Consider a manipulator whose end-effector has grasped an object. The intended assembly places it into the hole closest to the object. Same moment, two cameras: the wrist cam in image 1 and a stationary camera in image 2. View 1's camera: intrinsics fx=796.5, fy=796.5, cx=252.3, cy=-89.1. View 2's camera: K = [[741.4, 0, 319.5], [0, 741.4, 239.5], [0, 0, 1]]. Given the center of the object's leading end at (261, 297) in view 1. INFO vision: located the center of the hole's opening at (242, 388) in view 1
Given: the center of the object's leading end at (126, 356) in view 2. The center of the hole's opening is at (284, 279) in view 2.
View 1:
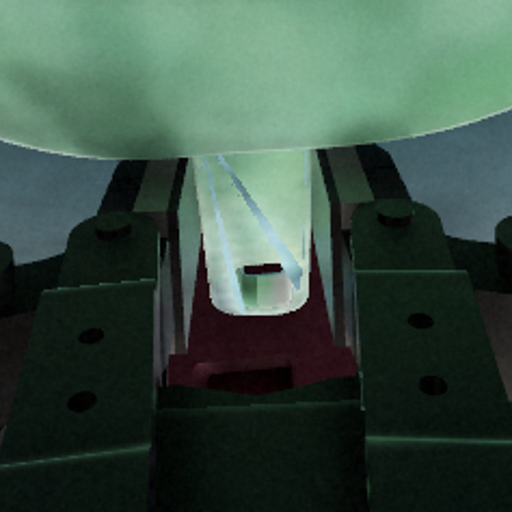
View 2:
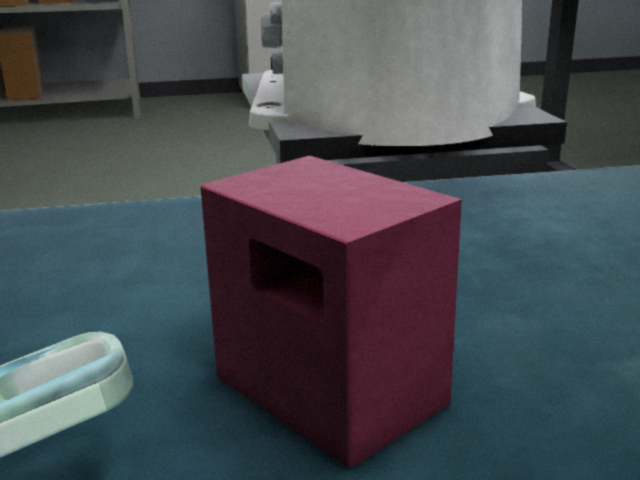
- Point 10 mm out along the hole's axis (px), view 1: (233, 381)
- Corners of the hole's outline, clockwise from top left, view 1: (192, 363), (290, 353), (295, 414), (192, 424)
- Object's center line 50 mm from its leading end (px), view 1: (256, 188)
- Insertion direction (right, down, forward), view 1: [0.22, 0.63, 0.75]
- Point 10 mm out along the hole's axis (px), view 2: (250, 292)
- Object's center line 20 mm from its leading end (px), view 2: (35, 393)
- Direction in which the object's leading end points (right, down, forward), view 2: [0.85, -0.33, 0.42]
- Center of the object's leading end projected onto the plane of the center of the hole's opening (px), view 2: (252, 304)
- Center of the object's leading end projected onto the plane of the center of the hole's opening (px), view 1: (289, 333)

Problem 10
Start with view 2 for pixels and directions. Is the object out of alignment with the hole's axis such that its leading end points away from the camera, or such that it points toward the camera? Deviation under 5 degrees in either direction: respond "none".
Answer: Toward

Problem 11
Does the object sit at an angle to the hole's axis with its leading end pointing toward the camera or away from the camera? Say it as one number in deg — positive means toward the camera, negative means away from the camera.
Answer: 13

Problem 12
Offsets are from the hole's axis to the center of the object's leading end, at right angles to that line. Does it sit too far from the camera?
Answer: Yes.

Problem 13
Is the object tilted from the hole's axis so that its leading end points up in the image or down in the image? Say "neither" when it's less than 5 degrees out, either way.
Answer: neither
